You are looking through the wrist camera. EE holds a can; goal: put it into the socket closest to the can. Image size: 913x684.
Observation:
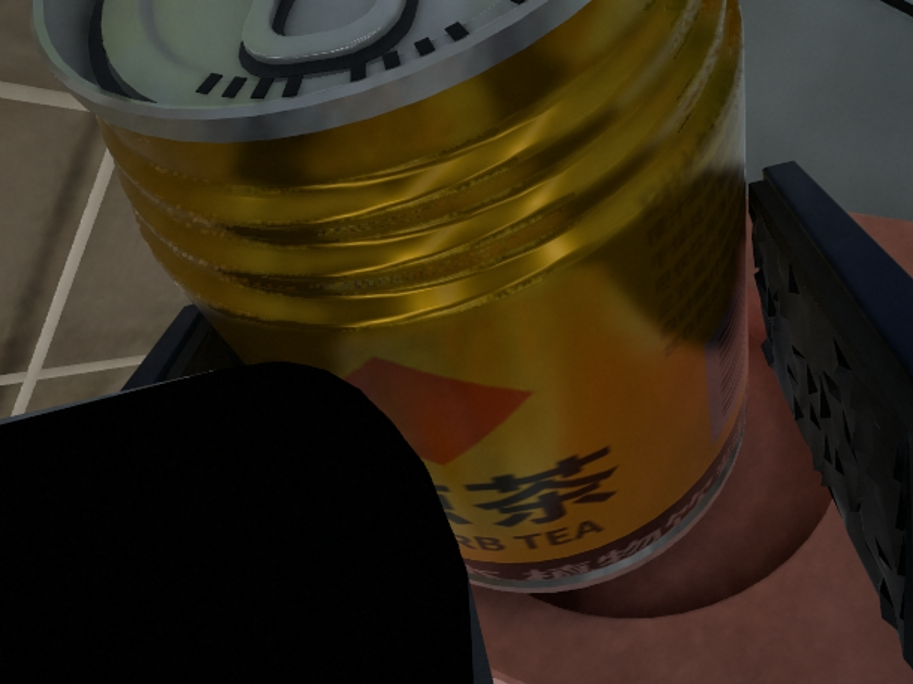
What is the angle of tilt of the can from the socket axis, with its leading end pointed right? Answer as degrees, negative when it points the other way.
1
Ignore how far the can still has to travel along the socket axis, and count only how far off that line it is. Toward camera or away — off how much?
3.5 mm away from the camera.
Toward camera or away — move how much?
3.5 mm toward the camera.
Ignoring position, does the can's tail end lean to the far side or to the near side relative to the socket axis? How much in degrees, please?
2° to the near side
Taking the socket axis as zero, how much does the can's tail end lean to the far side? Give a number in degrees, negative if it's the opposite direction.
-2
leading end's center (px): [542, 403]
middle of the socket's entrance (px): [627, 419]
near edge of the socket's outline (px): [688, 612]
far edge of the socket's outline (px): [581, 273]
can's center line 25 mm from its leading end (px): [509, 316]
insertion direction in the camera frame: [0.25, 0.57, 0.78]
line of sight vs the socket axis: 32°
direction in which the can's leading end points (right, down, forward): [0.26, 0.54, 0.80]
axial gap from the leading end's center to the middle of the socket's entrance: 6.3 mm
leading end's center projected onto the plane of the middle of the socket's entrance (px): [549, 422]
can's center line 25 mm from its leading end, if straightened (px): [510, 311]
